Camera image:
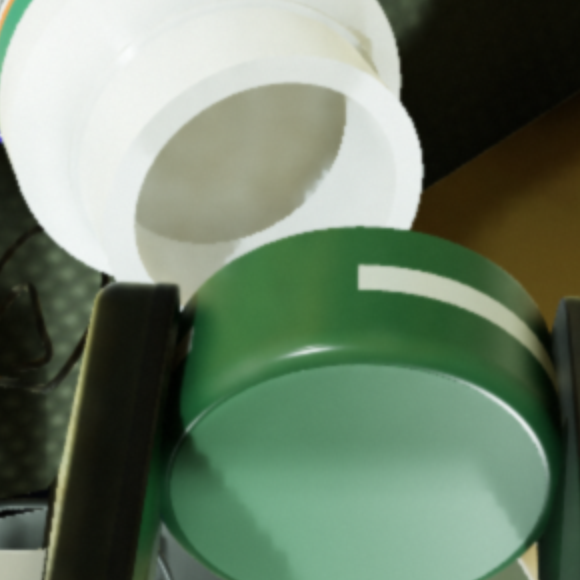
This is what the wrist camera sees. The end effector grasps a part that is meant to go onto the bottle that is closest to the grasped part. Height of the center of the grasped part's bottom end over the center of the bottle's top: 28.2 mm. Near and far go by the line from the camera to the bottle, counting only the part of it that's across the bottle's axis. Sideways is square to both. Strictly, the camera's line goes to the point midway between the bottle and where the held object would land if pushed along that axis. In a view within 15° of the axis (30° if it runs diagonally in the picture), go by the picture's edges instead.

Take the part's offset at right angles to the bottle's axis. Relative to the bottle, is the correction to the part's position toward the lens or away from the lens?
Toward the lens
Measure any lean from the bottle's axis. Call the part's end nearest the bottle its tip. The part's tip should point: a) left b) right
a
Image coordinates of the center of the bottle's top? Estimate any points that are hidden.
(270, 204)
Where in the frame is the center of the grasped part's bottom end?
(361, 370)
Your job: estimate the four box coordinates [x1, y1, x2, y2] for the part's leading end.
[168, 226, 553, 494]
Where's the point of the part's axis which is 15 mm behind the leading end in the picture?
(359, 493)
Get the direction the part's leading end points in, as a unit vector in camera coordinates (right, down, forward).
[-0.05, -0.57, 0.82]
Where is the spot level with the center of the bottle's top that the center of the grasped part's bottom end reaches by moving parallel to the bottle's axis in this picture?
(274, 225)
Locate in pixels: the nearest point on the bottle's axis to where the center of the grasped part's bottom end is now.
(357, 348)
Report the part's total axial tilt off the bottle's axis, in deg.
23 degrees
